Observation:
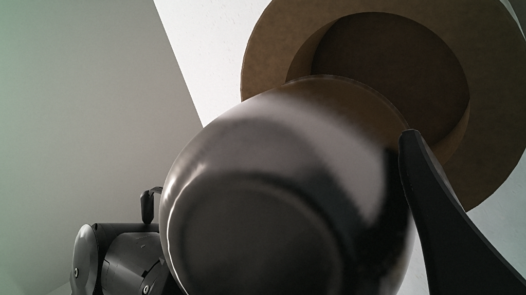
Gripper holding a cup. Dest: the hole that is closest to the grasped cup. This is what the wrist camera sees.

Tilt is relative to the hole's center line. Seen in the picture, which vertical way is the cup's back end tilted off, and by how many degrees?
Up, 4°
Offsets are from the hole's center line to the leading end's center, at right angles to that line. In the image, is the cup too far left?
Yes
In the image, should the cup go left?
No
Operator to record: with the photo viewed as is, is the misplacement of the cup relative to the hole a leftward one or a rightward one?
Leftward
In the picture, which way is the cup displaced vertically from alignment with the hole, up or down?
Down
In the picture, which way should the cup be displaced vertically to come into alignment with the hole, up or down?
Up
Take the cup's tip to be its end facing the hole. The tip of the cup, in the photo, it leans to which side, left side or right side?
left
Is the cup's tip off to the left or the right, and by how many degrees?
The left, 3°
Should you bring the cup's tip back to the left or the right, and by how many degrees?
The right, 3°
